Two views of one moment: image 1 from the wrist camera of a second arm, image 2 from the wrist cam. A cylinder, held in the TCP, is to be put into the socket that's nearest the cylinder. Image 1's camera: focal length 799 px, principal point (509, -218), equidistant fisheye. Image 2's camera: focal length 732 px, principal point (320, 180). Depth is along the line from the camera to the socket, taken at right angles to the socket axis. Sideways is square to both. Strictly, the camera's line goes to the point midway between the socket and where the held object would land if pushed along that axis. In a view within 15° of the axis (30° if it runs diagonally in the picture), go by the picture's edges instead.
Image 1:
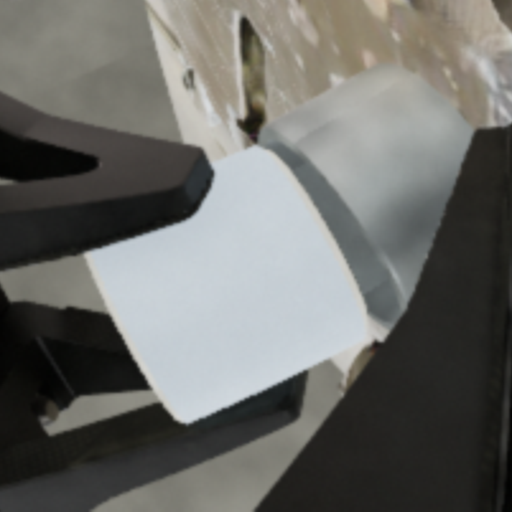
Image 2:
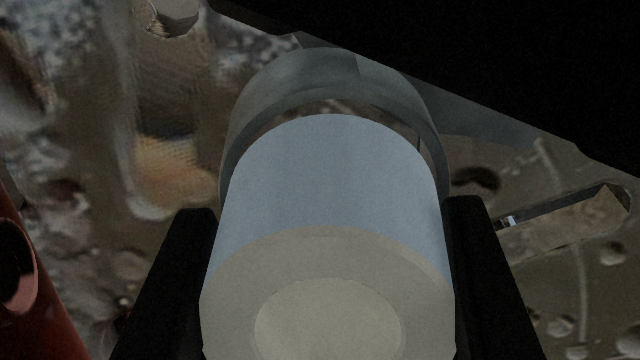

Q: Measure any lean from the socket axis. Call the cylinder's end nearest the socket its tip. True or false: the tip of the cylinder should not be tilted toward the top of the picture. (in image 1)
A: False

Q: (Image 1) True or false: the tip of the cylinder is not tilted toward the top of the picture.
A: True

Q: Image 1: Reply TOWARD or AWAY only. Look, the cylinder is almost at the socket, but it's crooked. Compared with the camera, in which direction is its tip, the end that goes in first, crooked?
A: TOWARD
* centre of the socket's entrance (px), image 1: (328, 234)
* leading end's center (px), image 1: (313, 240)
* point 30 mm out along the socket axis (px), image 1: (164, 329)
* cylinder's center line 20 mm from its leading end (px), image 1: (196, 292)
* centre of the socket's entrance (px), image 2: (335, 195)
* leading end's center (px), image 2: (332, 202)
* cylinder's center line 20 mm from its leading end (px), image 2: (329, 278)
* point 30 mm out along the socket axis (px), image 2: (346, 301)
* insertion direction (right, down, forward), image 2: [-0.03, -0.46, 0.89]
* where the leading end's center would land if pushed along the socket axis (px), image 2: (331, 194)
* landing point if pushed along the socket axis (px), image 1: (327, 232)

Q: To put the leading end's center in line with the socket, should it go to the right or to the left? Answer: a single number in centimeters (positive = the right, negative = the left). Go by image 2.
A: 0.06

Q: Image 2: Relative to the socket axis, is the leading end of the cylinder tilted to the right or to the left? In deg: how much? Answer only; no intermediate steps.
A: 4.2 deg right
